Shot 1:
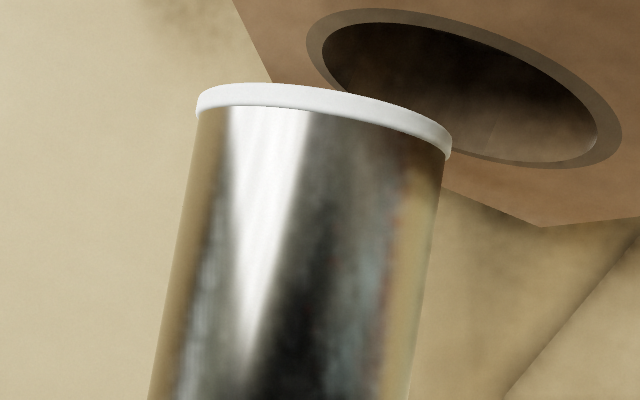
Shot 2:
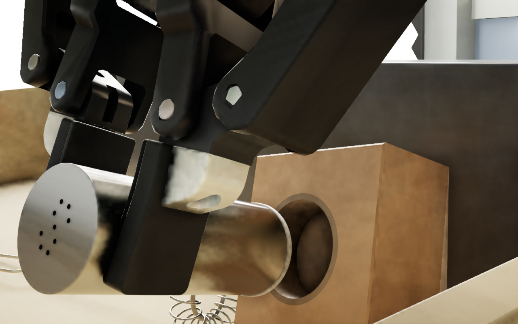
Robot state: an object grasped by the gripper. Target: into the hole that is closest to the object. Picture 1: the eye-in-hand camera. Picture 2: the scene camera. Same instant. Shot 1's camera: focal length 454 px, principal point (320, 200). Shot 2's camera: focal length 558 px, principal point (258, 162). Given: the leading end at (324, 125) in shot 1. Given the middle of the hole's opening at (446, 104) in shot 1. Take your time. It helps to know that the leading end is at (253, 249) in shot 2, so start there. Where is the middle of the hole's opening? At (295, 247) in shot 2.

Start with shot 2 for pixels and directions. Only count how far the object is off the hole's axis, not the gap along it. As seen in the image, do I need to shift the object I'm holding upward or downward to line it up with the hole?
upward

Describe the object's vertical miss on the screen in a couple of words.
Too far down

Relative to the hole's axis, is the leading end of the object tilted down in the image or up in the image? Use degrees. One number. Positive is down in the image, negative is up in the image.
-1

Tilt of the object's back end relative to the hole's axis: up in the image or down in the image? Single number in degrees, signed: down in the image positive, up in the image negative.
+1
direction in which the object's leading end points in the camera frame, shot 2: [0.59, 0.20, 0.78]

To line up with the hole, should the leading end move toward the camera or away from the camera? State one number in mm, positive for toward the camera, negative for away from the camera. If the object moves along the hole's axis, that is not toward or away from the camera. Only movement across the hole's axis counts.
+13.3

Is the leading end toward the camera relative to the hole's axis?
no
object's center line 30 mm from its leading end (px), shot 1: (286, 352)
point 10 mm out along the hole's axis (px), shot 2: (274, 244)
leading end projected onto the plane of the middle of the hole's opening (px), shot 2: (269, 251)
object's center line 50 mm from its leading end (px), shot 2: (147, 236)
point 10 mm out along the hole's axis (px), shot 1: (415, 176)
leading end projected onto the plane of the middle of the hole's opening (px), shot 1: (348, 72)

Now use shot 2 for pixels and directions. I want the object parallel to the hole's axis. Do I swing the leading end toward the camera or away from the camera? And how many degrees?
toward, 14°

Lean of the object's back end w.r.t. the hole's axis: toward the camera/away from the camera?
toward

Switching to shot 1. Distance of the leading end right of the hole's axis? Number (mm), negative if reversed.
-13.3
